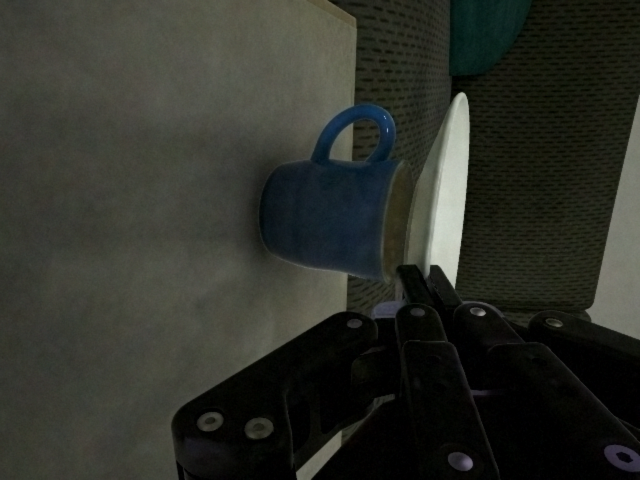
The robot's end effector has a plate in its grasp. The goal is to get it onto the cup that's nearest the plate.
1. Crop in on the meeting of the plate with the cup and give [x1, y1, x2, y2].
[270, 90, 510, 330]
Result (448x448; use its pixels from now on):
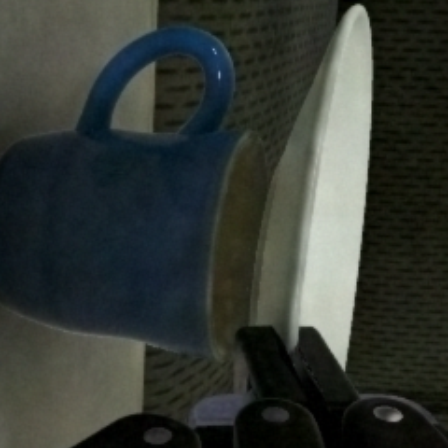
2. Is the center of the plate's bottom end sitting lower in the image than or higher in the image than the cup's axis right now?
Lower
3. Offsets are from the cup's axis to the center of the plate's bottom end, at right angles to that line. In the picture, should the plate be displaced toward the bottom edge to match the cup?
No
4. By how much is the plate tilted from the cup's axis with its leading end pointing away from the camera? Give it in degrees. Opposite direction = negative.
0
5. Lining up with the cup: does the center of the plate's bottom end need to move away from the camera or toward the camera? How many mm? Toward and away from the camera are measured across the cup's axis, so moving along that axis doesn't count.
Unclear from this view: somewhere between 12.0 mm toward and 1.0 mm toward. I'd look again from closer, or from another side.
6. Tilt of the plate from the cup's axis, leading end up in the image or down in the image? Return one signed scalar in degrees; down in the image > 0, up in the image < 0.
0
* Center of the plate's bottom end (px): (276, 277)
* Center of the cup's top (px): (242, 247)
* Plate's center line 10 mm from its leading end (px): (314, 281)
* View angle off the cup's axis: 78°
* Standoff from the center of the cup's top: 9.0 mm
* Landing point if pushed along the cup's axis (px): (243, 273)
